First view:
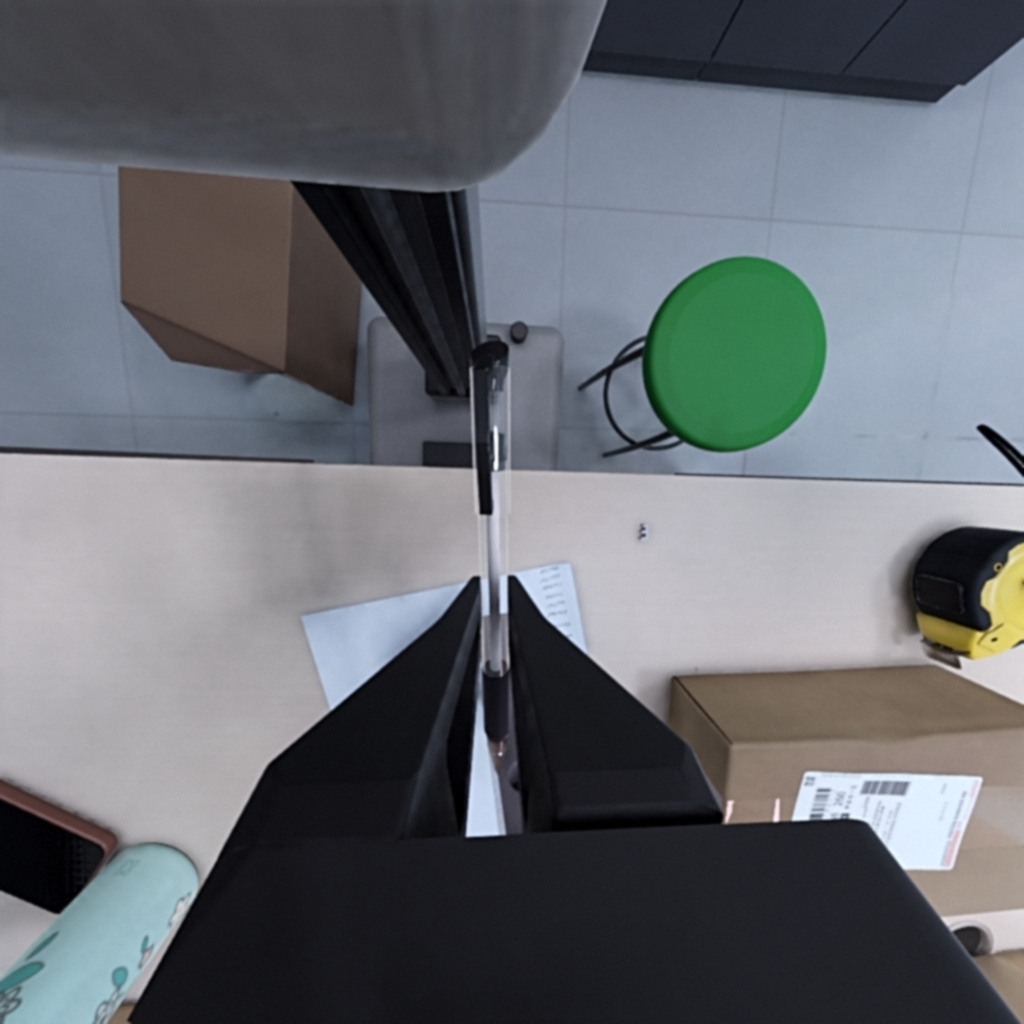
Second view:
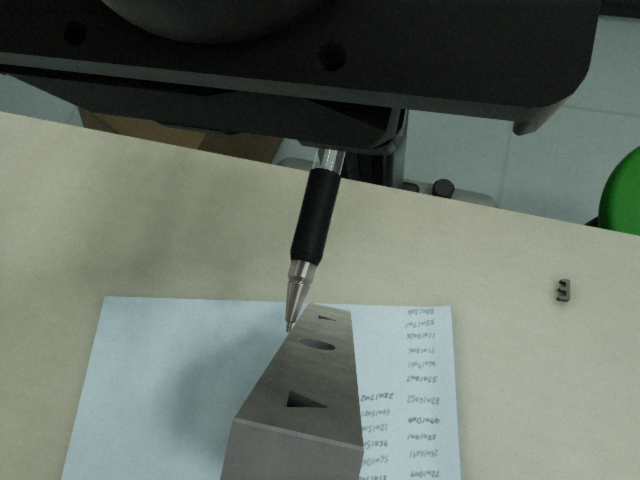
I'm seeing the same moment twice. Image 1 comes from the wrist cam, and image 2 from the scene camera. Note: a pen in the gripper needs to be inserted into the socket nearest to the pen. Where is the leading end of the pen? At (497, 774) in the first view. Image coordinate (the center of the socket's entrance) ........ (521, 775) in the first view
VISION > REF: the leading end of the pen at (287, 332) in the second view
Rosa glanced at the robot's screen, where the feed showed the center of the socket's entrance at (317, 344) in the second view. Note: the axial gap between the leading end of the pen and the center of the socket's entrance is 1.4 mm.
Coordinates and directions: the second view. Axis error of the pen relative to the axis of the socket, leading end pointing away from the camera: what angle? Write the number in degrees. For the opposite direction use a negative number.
-13
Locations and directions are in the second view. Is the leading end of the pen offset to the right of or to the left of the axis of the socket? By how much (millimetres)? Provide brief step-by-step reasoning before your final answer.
Leading end at (287, 332), socket at (317, 344)
Gap along the axis ≈ 1.4 mm
Pushed straight in, it lands at (286, 336)
Its miss has a component of 31.7 px to the left
Scale that way ≈ 3.27 px/mm
Offset = 31.7 / 3.27 = 9.7 mm
=> 9.7 mm left
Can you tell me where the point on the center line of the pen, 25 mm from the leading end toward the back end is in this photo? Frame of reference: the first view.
(496, 727)
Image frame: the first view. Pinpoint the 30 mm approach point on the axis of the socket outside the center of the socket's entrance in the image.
(524, 736)
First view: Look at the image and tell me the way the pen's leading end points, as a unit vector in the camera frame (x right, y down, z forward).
[0.00, 0.96, 0.26]
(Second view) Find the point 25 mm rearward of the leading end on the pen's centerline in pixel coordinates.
(306, 254)
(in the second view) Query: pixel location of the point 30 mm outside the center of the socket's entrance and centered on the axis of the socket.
(337, 247)
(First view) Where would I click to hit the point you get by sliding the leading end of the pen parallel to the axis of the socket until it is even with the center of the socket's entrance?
(497, 775)
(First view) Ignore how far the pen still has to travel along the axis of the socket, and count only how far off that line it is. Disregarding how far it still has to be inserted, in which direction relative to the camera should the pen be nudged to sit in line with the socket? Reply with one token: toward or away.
away
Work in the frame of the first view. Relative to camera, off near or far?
Near
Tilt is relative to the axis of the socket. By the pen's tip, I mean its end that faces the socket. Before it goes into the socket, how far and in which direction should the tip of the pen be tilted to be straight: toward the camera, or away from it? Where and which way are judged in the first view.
13° away from the camera
